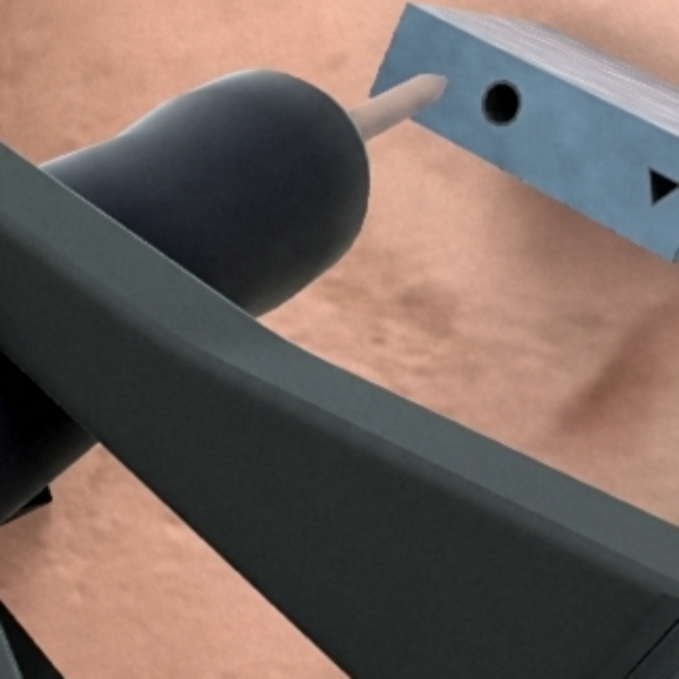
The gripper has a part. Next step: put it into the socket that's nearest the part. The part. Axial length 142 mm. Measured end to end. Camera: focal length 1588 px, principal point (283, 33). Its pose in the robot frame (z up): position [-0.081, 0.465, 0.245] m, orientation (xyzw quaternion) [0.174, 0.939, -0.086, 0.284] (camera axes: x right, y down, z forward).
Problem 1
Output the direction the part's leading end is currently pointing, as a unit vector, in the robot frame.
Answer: [0.12, -0.26, -0.96]

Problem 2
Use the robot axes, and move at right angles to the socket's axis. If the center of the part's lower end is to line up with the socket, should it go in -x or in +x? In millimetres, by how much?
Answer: -x, 1 mm

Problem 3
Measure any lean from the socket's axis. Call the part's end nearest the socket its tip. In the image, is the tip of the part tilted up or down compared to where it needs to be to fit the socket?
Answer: up

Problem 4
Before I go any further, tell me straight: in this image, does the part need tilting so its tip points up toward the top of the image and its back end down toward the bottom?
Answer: No

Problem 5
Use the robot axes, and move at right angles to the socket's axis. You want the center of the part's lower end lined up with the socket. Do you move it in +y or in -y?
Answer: +y

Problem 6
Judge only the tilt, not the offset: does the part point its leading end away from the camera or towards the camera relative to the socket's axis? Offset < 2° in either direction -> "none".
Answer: Away

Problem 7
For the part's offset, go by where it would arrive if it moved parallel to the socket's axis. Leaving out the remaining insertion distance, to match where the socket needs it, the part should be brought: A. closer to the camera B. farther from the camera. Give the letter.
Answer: A

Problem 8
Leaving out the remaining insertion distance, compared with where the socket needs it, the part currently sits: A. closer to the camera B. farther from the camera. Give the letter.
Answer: B

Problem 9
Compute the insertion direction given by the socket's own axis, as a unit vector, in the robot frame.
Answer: [0.00, 0.00, -1.00]
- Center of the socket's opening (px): (501, 103)
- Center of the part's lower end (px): (443, 80)
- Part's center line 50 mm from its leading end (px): (303, 161)
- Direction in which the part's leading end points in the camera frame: [0.38, -0.14, 0.92]
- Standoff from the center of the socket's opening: 13 mm
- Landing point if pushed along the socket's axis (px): (490, 84)
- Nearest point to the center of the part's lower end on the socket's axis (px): (454, 100)
